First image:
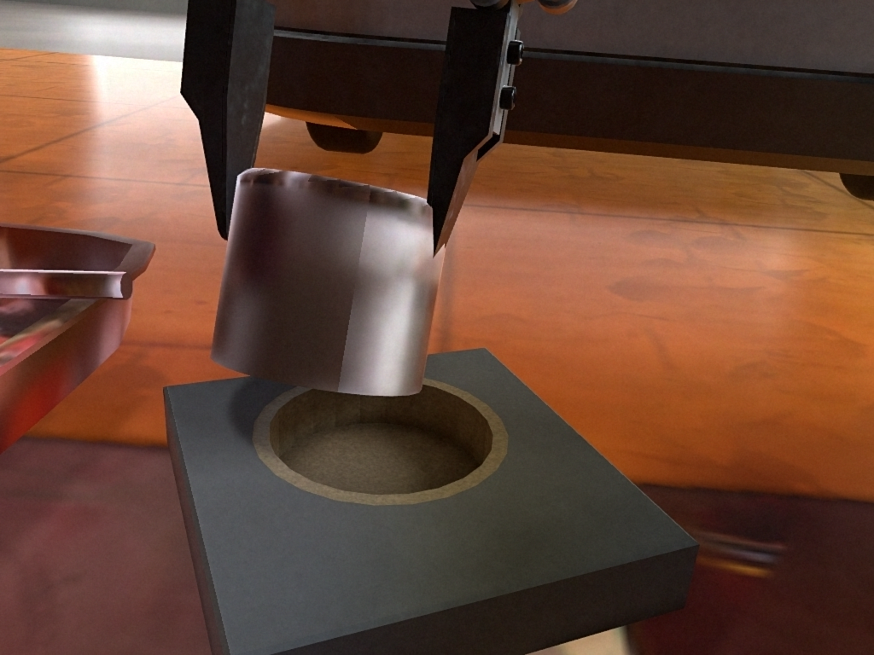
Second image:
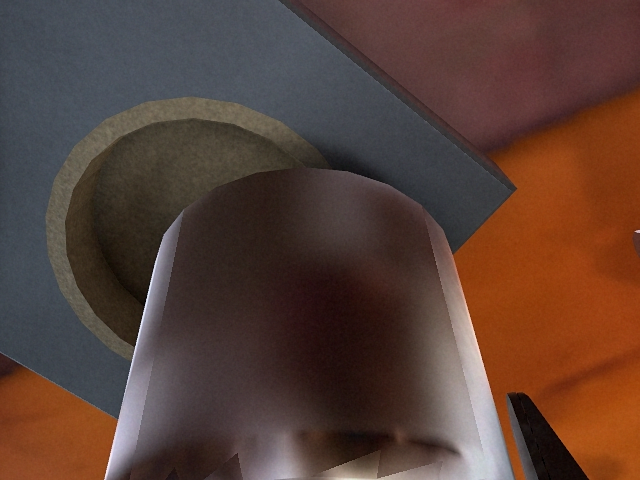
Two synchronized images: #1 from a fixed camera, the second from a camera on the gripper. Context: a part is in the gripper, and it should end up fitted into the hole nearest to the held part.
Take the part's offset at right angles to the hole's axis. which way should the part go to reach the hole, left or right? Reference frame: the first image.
right
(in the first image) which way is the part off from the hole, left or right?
left
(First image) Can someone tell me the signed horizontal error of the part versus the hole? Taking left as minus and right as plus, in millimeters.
-16.1 mm
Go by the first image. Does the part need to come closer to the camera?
Yes.
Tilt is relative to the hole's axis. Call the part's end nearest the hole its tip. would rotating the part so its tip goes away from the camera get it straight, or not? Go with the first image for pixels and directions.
yes
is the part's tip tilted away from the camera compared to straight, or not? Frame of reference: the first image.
no
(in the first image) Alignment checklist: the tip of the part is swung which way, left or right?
left
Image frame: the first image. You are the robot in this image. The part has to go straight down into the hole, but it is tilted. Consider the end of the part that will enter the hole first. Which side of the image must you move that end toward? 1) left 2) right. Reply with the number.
2
